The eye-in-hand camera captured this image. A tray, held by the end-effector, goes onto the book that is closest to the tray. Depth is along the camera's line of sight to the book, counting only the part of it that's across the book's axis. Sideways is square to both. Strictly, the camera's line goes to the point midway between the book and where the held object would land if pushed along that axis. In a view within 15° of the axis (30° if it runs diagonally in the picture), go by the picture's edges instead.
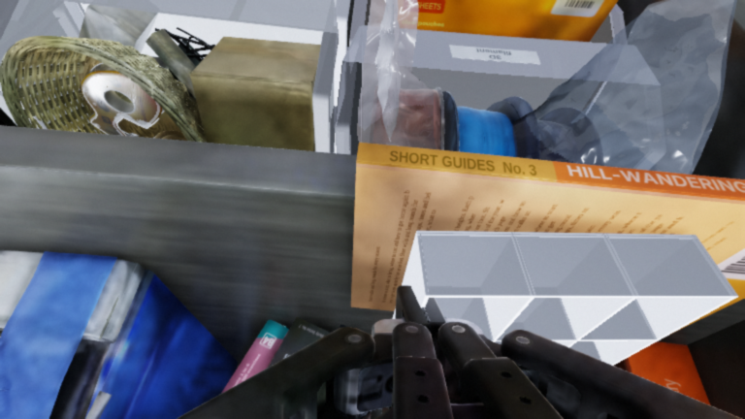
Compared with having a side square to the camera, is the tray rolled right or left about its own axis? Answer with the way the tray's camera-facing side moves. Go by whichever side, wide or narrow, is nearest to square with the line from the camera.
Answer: Right
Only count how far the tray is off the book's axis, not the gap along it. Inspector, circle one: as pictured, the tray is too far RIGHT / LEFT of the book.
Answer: Left
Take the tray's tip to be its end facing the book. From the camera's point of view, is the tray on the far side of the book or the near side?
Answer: The near side
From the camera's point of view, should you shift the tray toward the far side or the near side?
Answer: The far side
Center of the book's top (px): (555, 274)
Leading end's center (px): (518, 284)
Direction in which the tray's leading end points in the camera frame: [-0.03, -0.78, 0.62]
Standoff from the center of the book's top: 9.8 mm
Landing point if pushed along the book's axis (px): (515, 266)
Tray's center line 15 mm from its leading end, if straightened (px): (523, 313)
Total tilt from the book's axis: 6°
